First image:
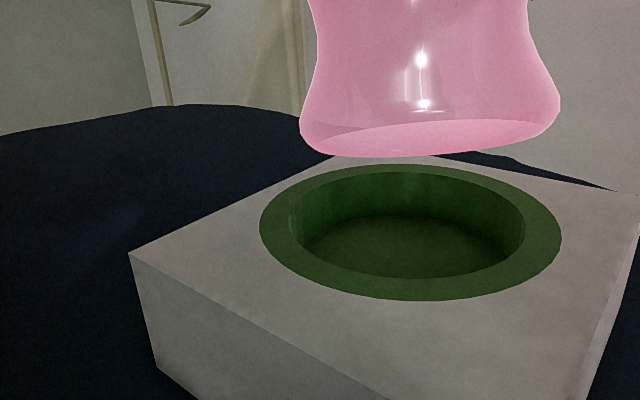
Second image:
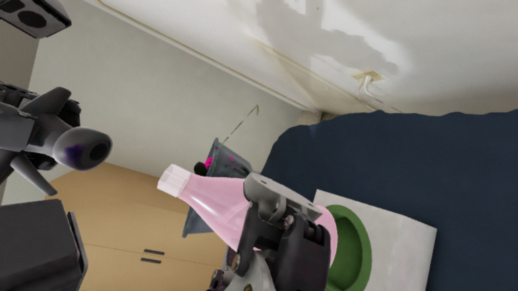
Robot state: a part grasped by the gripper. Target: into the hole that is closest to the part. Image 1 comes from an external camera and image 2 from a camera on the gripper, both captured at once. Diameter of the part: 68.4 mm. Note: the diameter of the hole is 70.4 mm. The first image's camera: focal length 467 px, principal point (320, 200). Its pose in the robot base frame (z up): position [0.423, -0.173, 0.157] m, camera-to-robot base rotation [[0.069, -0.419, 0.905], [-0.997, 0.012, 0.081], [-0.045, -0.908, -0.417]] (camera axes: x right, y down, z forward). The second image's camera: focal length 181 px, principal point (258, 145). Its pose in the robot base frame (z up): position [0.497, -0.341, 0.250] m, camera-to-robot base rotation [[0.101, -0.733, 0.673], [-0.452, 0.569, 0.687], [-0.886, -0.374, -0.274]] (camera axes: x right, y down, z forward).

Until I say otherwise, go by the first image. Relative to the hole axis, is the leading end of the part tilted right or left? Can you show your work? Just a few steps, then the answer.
Leading end at (423, 135)
30 mm back along its center line: (416, 22)
If it were straight, that would be at (428, 21)
The difference has a component of 11.5 px left
At about 3.94 px/mm, that's 11.5 / 3.94 = 2.9 mm
Its back end leans asin(2.9 / 30) = 6° that way, so its leading end points right
=> Right
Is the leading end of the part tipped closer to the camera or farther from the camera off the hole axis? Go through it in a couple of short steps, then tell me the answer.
If it were straight, the part would be seen about 73° from end-on
It's seen about 82° from end-on
Its back end leans 82 - 73 = 9° farther from the camera, so its leading end points closer to the camera
=> Closer
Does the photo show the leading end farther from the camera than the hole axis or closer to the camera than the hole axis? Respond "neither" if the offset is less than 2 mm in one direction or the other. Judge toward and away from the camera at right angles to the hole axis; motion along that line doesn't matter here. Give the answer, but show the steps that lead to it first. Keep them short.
The first image: leading end at (423, 135), hole at (402, 213)
The second image: leading end at (315, 242), hole at (331, 247)
Let g be the gap along the axis, d the offset away from the first image's camera, and s the offset to the right in the first image
s ≈ 5.0 mm
In the first image it looks 22.3 mm out along the axis: 0.9 g + 0.44 d - 0.01 s = 22.3
In the second image it looks -0.2 mm across the axis (down is positive): -0.98 d - 0.22 s = -0.2
Solving: g = 25.3 mm, d = -0.9 mm
=> neither
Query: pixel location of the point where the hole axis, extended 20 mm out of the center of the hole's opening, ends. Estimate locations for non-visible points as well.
(404, 151)
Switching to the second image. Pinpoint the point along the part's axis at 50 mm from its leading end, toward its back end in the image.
(269, 222)
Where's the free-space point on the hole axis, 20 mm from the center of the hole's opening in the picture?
(316, 243)
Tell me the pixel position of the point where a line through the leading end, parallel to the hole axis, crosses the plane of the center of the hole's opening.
(335, 248)
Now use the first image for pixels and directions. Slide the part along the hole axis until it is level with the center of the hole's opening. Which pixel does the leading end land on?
(419, 215)
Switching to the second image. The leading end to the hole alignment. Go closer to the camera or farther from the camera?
Farther
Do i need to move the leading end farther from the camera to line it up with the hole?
Yes
